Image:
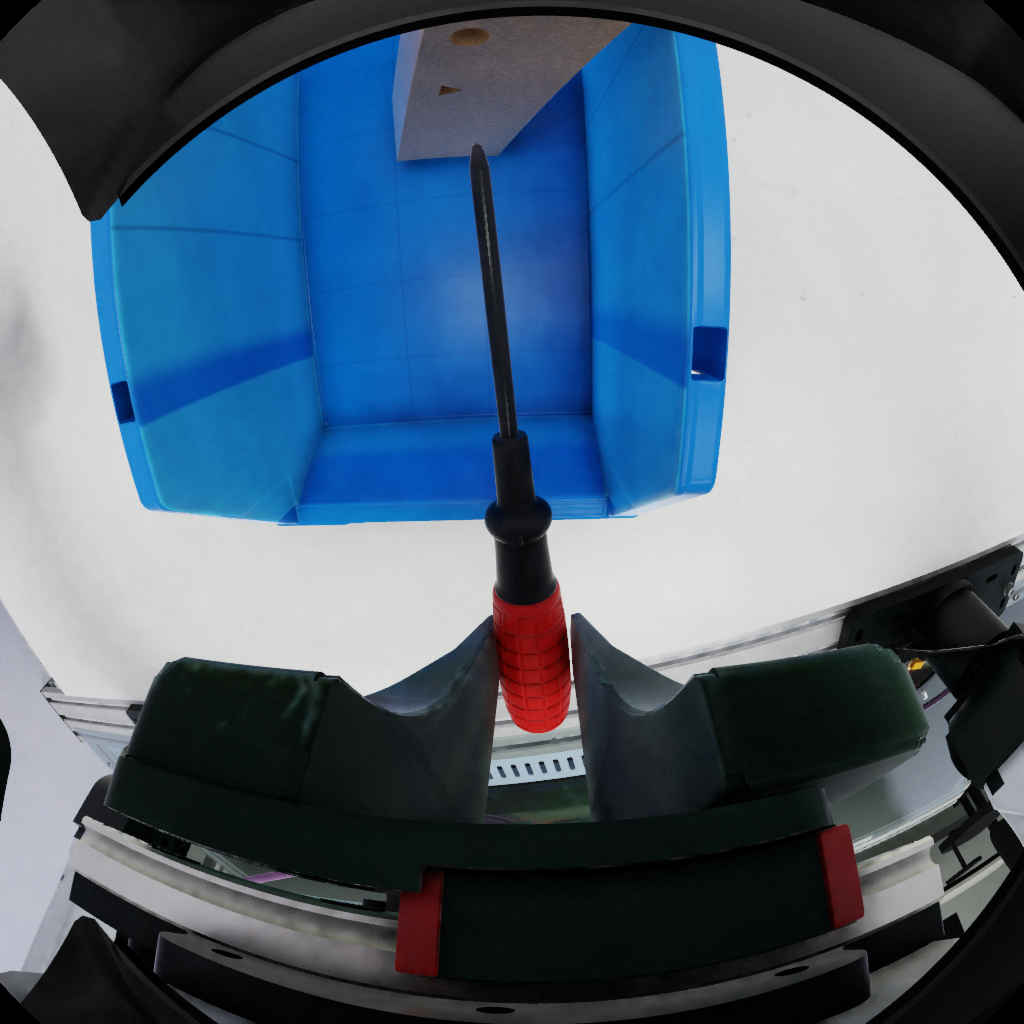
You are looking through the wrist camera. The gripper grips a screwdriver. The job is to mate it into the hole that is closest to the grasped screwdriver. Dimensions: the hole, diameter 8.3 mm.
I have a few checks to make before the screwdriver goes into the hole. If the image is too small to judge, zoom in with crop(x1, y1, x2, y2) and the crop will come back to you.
crop(290, 0, 630, 340)
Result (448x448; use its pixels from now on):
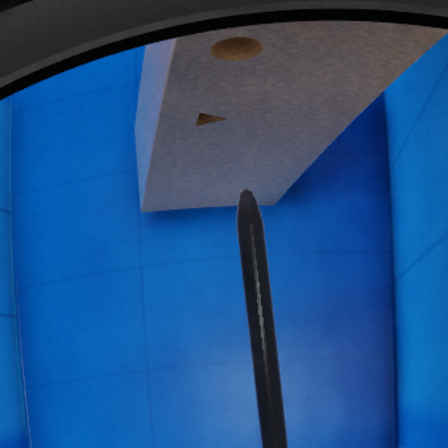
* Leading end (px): [245, 189]
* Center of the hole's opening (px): [236, 49]
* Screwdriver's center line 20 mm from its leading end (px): [259, 308]
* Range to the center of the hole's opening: 11.7 cm
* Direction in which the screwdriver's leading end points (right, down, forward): [-0.10, -0.87, -0.48]
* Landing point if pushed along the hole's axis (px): [233, 49]
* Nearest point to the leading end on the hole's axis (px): [249, 189]

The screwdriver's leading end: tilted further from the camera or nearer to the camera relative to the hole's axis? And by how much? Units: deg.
Nearer, 3°

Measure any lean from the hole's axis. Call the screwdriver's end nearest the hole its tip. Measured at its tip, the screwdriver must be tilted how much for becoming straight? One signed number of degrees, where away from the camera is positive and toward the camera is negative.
+3°

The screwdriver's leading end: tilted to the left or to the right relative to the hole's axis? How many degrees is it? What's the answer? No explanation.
Left, 1°

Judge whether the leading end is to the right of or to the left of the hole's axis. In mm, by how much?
Left, 0.6 mm
